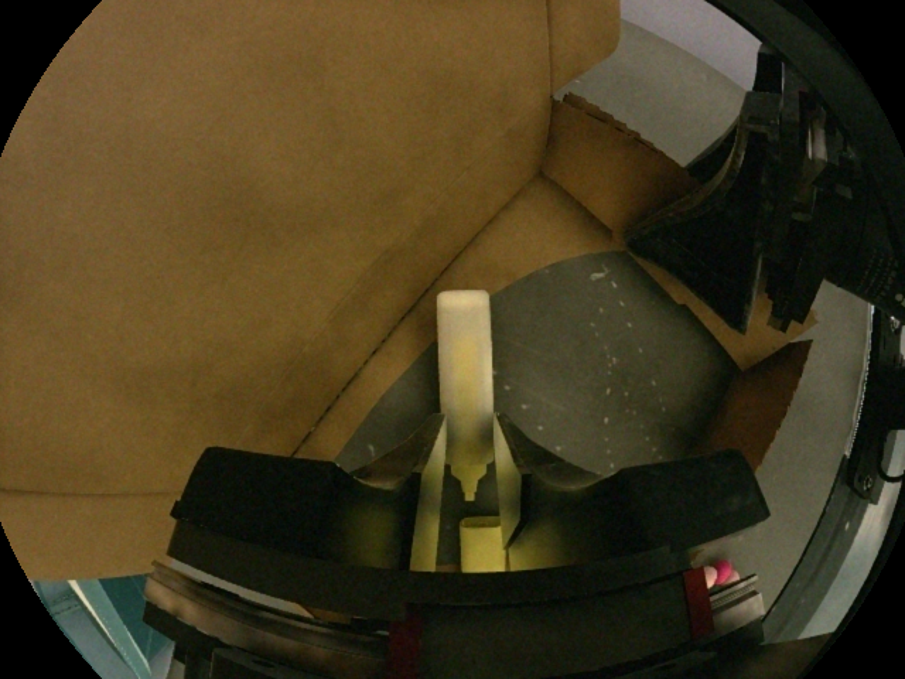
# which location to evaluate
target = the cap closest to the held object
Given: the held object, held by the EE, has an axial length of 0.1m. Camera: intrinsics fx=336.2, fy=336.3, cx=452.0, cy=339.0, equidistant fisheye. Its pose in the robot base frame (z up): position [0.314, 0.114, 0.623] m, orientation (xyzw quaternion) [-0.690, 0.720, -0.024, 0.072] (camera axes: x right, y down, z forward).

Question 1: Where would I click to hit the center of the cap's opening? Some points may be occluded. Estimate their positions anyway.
[482, 522]
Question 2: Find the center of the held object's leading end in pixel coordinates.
[469, 500]
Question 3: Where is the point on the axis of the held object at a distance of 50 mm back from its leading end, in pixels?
[466, 403]
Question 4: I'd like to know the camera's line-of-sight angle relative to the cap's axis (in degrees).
67°
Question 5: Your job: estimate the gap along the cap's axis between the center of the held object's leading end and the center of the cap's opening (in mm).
15 mm
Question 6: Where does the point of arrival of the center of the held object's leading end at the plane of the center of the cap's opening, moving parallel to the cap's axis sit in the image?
[470, 527]
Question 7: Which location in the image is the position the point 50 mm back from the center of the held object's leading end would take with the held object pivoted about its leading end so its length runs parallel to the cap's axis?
[466, 400]
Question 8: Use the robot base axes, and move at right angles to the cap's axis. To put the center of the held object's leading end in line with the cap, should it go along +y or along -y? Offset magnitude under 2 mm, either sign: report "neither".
-y
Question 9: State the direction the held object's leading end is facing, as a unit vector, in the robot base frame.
[-0.98, 0.01, -0.19]
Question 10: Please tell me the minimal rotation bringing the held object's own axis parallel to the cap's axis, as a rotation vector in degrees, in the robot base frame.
[0, 11, 1]
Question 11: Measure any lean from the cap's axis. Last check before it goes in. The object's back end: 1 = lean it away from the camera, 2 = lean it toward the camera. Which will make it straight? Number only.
1
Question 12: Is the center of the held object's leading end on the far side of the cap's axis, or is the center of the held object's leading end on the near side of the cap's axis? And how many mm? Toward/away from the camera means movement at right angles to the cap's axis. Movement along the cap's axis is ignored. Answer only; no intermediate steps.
Near side, 7 mm
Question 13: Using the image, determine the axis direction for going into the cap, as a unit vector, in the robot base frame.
[-1.00, 0.00, 0.00]
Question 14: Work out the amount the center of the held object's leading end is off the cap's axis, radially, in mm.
9 mm
